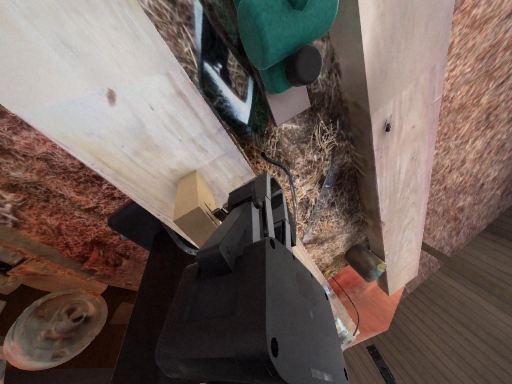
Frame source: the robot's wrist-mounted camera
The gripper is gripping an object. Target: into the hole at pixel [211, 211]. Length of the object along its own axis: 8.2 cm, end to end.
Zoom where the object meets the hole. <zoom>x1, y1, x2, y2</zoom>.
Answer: <zoom>190, 150, 300, 260</zoom>
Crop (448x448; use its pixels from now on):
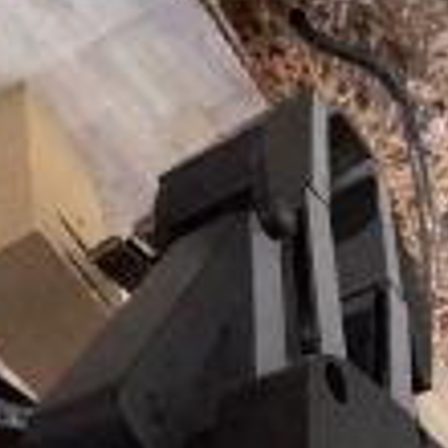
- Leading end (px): (118, 281)
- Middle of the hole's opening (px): (87, 252)
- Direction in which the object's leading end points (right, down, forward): [-0.82, 0.49, 0.29]
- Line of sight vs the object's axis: 58°
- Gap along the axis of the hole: 3 mm
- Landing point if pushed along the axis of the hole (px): (107, 287)
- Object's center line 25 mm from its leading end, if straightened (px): (194, 236)
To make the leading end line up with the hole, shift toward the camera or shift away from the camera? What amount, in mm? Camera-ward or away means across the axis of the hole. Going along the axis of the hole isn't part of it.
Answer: Hard to tell from this view: probably between 4 mm toward and 19 mm away. A closer look or another angle would help.
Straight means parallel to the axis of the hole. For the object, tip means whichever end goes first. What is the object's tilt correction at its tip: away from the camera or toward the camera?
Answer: The tip needs 21° toward the camera.
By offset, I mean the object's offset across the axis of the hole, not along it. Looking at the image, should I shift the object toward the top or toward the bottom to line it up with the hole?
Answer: Shift it toward the top of the image.
